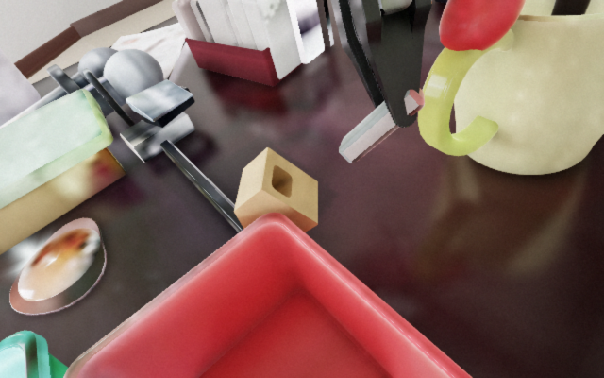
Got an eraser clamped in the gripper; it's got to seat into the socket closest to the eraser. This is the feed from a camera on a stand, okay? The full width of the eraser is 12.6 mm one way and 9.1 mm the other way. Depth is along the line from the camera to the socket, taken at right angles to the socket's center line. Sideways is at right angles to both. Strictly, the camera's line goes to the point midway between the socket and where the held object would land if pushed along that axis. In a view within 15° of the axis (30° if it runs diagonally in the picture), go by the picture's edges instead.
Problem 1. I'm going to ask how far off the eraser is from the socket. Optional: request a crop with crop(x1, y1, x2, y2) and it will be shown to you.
crop(190, 70, 440, 320)
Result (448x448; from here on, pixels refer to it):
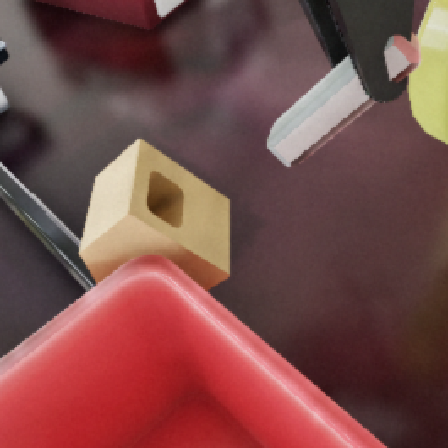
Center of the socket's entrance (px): (165, 199)
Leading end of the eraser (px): (280, 148)
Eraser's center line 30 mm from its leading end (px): (385, 57)
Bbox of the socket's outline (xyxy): [146, 170, 183, 228]
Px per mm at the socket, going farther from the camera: 2.3
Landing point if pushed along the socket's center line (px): (192, 212)
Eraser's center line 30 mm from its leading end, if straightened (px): (392, 65)
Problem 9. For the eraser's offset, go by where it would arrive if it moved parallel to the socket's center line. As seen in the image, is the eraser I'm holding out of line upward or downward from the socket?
downward
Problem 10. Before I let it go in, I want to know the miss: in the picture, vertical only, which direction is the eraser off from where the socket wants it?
Down
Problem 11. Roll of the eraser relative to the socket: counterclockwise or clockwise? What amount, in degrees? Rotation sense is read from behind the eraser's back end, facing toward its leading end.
Clockwise, 19°
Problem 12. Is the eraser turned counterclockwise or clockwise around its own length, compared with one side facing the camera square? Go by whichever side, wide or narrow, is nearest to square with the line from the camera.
Counterclockwise
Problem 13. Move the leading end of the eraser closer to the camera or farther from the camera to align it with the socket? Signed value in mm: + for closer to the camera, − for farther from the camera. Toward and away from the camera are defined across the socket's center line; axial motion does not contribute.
5.5
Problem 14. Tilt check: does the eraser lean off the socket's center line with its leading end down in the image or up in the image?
Down
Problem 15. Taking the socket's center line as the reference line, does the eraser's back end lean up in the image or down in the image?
Up
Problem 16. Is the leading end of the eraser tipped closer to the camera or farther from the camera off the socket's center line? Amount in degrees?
Farther, 1°
